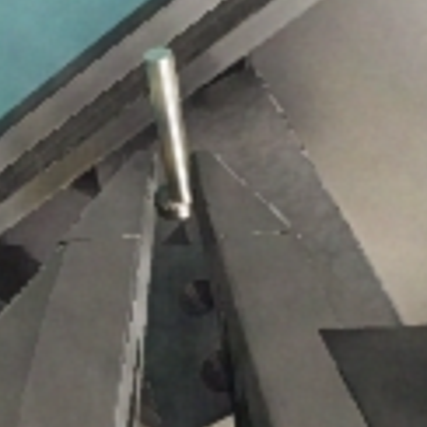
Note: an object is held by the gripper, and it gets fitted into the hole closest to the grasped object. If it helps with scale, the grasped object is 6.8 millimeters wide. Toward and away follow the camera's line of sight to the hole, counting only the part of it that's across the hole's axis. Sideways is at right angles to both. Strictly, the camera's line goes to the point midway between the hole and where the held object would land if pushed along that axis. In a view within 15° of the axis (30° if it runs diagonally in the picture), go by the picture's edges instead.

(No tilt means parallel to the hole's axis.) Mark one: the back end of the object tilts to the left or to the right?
right

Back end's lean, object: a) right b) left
a

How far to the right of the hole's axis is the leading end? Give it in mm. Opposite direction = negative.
4

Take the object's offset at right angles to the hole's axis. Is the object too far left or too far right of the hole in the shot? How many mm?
Right, 4 mm
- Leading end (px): [176, 207]
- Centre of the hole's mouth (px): [198, 298]
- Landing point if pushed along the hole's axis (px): [222, 288]
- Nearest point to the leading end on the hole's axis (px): [151, 218]
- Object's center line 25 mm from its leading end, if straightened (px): [113, 95]
